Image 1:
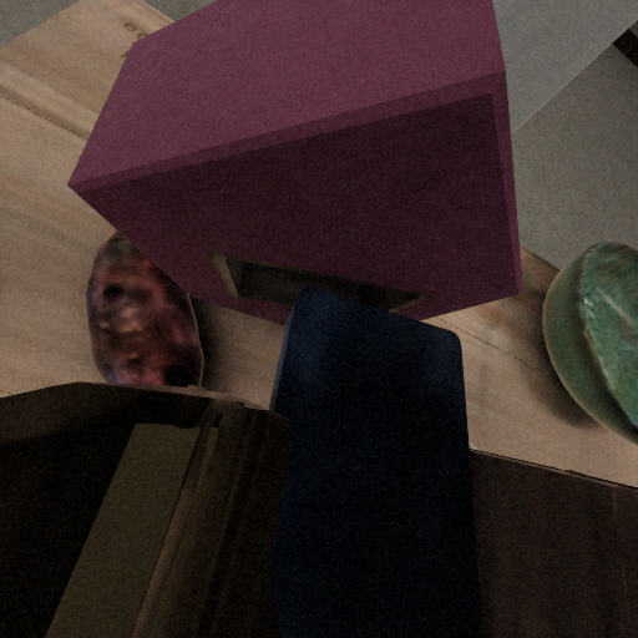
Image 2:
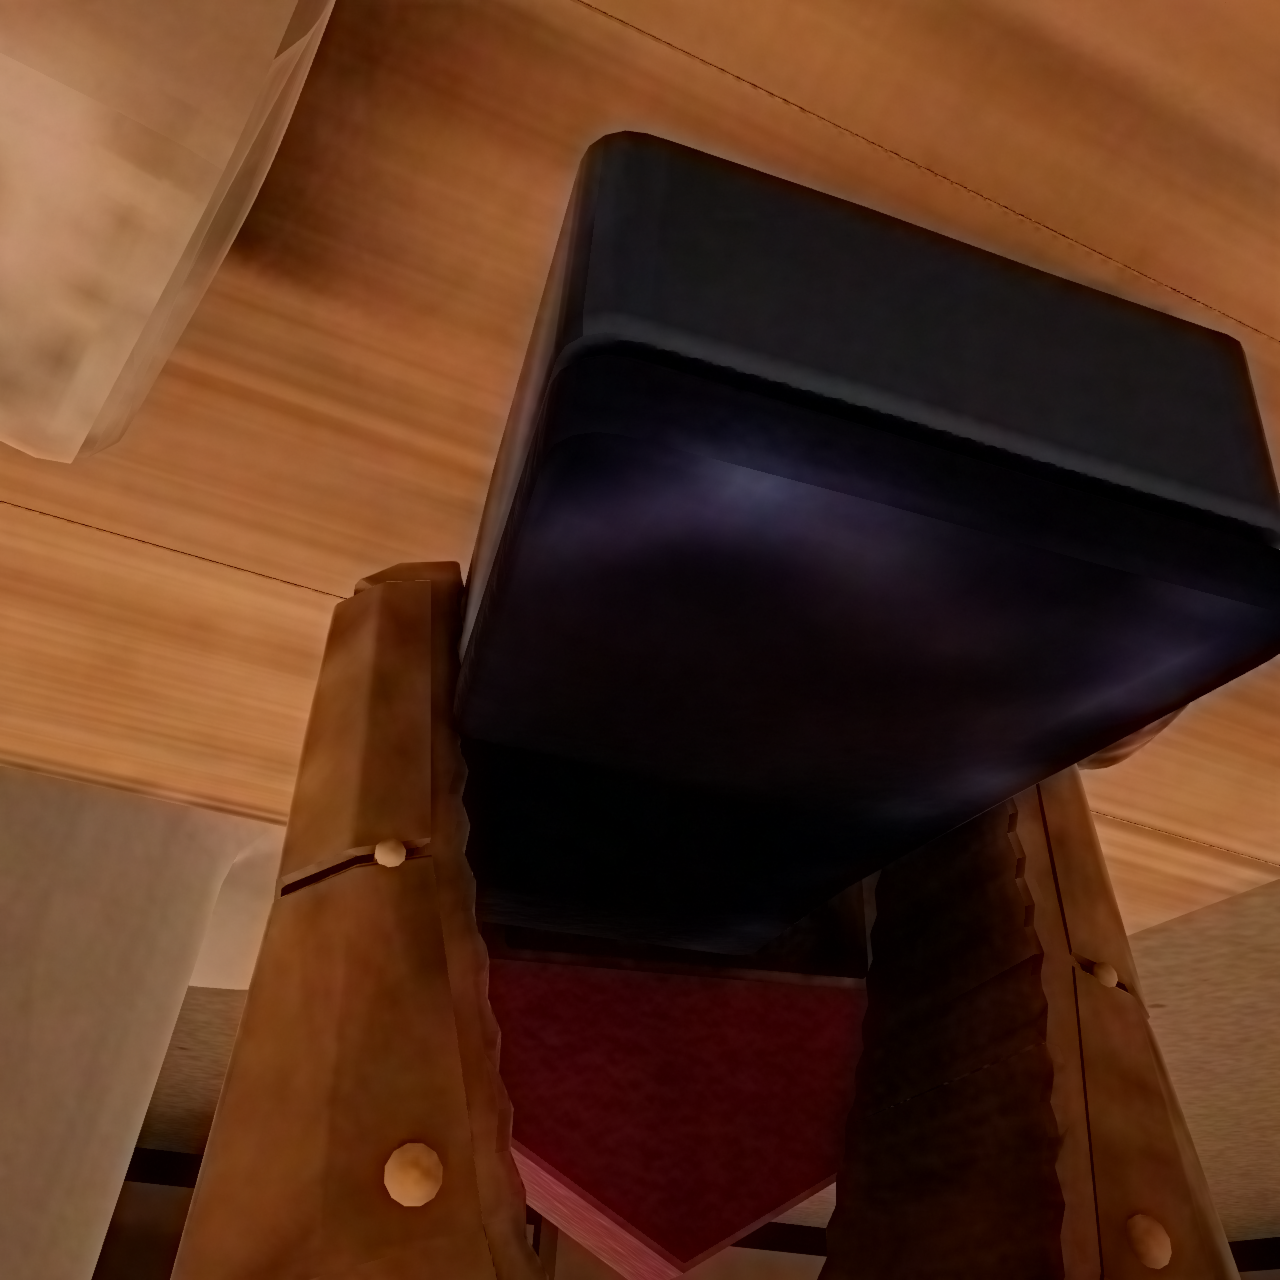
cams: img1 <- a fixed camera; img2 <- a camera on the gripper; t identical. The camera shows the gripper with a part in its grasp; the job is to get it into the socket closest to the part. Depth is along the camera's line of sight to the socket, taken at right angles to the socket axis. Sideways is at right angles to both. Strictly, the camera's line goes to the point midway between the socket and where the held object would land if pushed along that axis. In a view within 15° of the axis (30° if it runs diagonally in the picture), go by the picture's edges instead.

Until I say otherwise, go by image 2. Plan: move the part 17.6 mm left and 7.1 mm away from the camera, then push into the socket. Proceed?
Not yet. That move goes the wrong way. Swing the part's tail end 9° left and 3° away from the camera, pivoting on its leading end. Shift the part 17.6 mm right and 7.1 mm away from the camera. Then push it straight in.
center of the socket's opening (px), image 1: (320, 296)
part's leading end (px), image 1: (366, 321)
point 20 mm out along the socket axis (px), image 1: (315, 349)
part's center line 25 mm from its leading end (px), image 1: (358, 389)
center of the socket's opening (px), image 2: (690, 869)
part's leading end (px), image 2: (588, 849)
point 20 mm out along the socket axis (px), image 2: (713, 822)
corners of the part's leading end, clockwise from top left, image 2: (433, 741), (747, 793), (743, 958), (405, 913)
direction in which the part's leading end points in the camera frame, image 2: [-0.27, 0.44, 0.86]
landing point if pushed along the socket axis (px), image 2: (583, 866)
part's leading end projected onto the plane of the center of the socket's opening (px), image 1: (367, 303)
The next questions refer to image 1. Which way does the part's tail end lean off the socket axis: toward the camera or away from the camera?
toward
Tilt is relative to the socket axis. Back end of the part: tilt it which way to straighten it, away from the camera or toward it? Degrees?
Away from the camera, 8°
